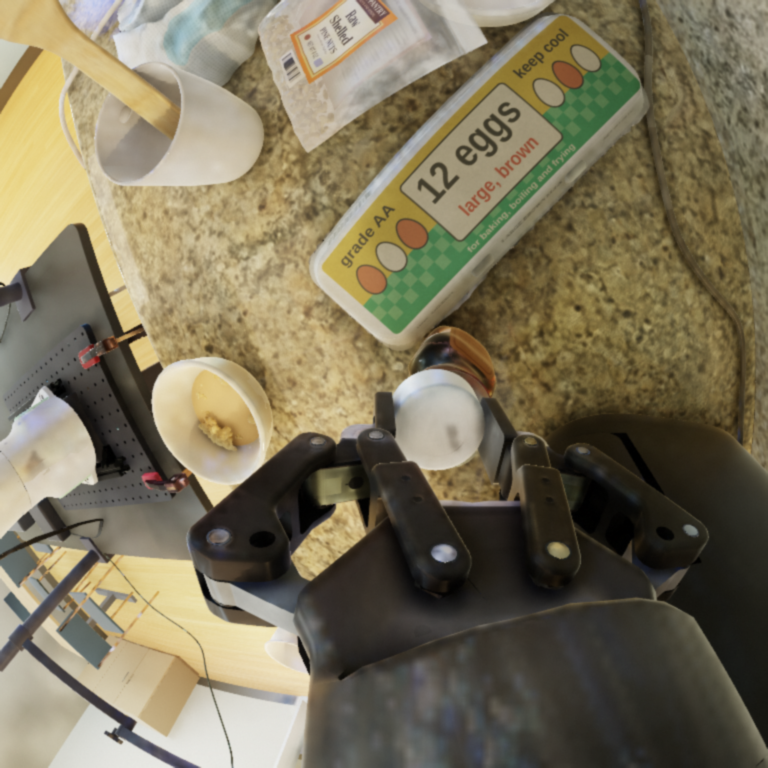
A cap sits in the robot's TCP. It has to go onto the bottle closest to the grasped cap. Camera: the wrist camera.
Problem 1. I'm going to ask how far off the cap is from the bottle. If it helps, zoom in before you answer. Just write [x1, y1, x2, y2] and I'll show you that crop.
[270, 270, 510, 510]
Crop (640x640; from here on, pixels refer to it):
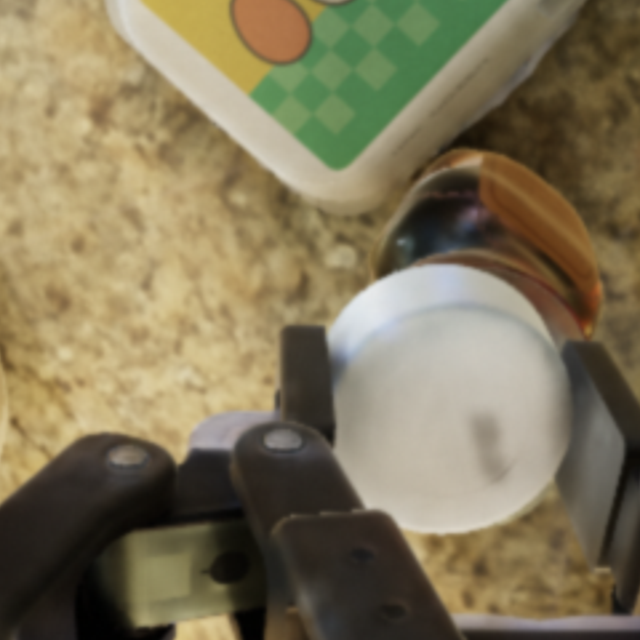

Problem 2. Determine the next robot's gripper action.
Tilt the cap's back end 10 degrees left and 7 degrees farther from the camera, pivoting on its leading end. Shift the cap 7.6 mm right and 23.0 mm farther from the camera. Then push it straight on.

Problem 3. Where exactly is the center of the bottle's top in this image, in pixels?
x=469, y=454

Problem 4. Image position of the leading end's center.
x=437, y=380

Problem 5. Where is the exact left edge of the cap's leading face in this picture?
x=316, y=372

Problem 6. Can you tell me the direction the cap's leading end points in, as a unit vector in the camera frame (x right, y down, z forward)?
[0.00, -0.29, 0.96]

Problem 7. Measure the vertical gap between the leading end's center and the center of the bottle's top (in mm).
15.7 mm

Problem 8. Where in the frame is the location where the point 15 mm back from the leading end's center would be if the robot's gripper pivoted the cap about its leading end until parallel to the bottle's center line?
x=429, y=423

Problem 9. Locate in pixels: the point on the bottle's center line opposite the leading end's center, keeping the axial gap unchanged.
x=464, y=498

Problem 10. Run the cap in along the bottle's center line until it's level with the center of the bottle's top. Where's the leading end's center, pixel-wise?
x=443, y=341
